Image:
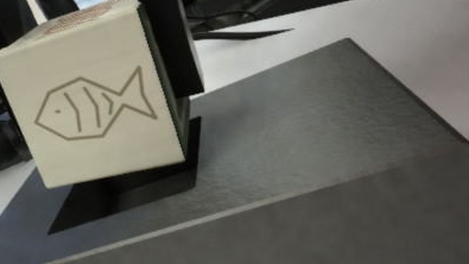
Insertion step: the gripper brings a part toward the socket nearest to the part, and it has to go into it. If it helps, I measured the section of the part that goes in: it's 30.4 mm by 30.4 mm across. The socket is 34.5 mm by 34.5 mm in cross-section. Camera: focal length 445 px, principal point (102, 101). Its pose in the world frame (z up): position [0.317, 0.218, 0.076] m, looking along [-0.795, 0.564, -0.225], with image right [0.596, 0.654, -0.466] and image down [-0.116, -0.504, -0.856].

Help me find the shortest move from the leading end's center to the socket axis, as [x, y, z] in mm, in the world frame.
[-1.2, -1.5, 0.0]
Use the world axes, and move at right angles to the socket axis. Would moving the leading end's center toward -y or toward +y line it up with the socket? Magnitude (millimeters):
-y, 1 mm
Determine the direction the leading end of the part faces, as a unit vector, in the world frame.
[-0.14, -0.08, -0.99]
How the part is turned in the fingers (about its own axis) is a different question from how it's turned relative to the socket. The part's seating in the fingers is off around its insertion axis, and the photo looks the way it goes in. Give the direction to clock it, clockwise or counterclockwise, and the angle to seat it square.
counterclockwise, 2°
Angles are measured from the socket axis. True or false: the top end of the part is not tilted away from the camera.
True
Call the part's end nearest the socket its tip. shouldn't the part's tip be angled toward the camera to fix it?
yes
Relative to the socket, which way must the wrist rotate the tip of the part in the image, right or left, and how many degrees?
Right, 8 degrees
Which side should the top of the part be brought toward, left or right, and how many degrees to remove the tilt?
Left, 8°
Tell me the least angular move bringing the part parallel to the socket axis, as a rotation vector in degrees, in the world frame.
[4, -8, 0]
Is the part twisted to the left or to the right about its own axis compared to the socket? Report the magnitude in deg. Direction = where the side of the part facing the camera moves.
right, 1°
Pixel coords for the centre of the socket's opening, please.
(130, 170)
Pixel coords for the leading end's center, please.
(125, 143)
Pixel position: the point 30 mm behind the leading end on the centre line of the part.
(80, 19)
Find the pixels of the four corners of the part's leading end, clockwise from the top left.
(81, 129), (191, 103), (187, 162), (45, 190)
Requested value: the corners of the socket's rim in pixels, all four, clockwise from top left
(87, 158), (201, 115), (196, 188), (45, 236)
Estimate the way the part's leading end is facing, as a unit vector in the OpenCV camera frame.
[0.33, 0.90, 0.29]
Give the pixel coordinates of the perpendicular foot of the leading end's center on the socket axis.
(117, 147)
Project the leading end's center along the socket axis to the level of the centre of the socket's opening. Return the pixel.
(137, 166)
